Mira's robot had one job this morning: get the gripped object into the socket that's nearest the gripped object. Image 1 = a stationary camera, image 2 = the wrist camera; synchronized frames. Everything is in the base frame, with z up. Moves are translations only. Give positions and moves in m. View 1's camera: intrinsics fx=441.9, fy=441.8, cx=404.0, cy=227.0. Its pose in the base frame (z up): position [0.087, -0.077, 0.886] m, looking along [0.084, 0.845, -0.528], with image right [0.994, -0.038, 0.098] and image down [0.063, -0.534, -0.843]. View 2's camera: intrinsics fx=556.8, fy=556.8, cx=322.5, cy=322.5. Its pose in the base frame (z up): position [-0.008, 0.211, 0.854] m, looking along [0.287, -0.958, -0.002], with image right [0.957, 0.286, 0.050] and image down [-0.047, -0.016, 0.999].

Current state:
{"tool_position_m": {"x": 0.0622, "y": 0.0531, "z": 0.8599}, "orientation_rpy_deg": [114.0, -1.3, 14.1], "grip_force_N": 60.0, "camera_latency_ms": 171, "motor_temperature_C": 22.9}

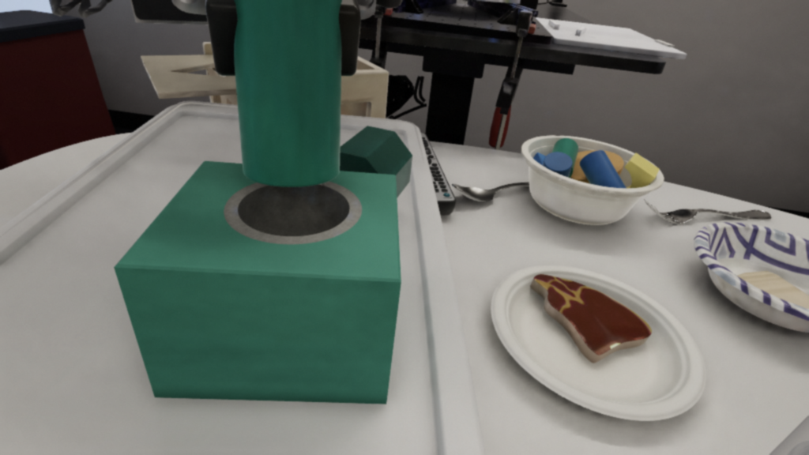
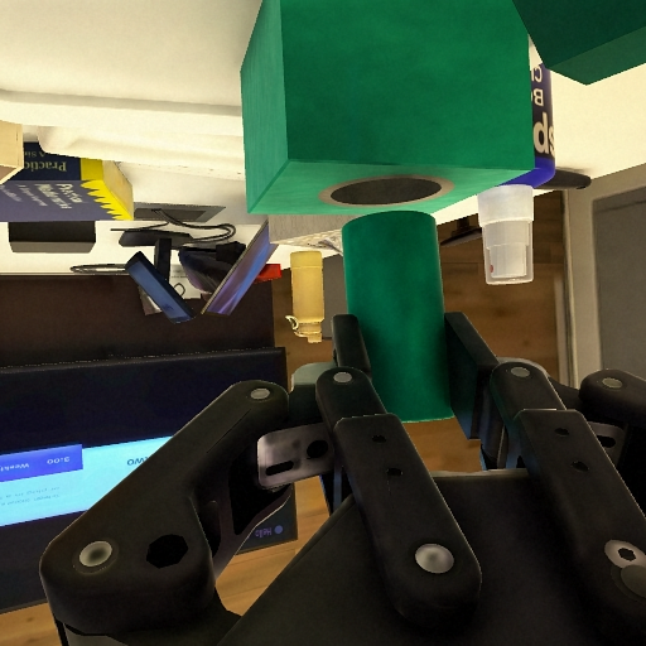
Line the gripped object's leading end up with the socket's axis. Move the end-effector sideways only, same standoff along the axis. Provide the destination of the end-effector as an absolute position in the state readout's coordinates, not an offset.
{"x": 0.0632, "y": 0.0501, "z": 0.8599}

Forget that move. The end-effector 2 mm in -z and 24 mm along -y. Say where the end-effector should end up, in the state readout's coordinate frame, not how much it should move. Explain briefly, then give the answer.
Now at {"x": 0.0622, "y": 0.0531, "z": 0.8599}
Move by {"x": 0.0000, "y": -0.0240, "z": -0.0020}
x: 0.0622 + 0.0000 = 0.0622
y: 0.0531 - 0.0240 = 0.0291
z: 0.8599 - 0.0020 = 0.8579
Final answer: {"x": 0.0622, "y": 0.0291, "z": 0.8579}
